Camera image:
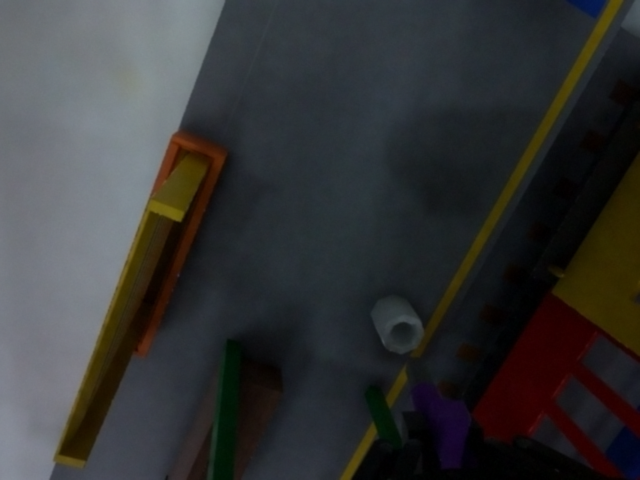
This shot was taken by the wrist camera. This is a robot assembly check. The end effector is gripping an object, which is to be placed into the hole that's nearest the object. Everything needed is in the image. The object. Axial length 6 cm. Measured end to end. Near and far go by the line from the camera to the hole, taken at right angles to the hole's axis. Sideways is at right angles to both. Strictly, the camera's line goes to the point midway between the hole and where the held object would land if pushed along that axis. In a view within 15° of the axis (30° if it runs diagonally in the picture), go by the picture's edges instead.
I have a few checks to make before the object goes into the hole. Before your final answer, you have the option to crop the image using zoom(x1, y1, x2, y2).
zoom(330, 270, 460, 400)
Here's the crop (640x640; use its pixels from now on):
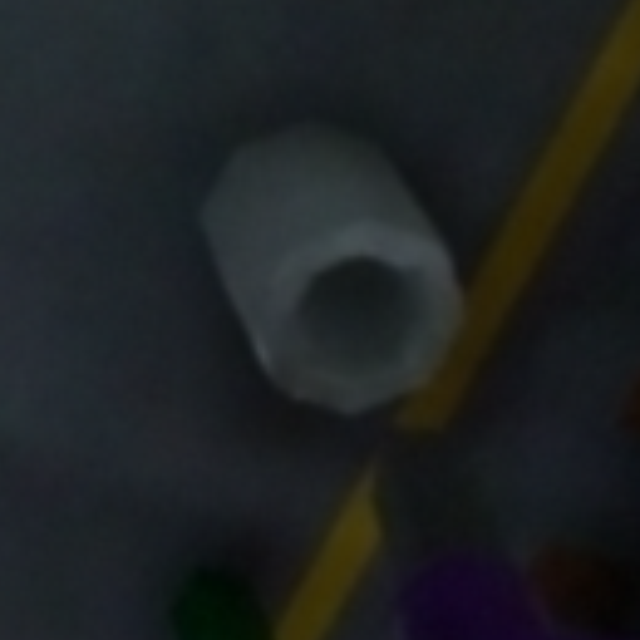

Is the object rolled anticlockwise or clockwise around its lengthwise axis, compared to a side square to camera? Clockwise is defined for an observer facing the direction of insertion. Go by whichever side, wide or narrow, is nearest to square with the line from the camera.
Clockwise

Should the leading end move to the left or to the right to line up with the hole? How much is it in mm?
Right, 2.1 mm

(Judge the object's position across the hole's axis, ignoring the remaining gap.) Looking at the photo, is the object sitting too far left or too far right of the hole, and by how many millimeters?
Too far left, 2.1 mm

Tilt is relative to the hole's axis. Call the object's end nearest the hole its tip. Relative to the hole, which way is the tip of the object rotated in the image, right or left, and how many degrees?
Right, 6.4 degrees

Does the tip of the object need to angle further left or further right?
Further left
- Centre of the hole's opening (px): (360, 318)
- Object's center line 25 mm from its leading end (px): (467, 617)
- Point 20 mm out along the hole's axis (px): (420, 422)
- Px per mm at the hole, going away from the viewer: 8.0
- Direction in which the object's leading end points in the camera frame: [-0.01, -0.33, 0.94]
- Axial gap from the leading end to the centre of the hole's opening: 24.0 mm
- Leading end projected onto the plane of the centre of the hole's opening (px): (340, 324)
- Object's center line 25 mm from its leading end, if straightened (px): (502, 612)
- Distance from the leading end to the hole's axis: 2.2 mm
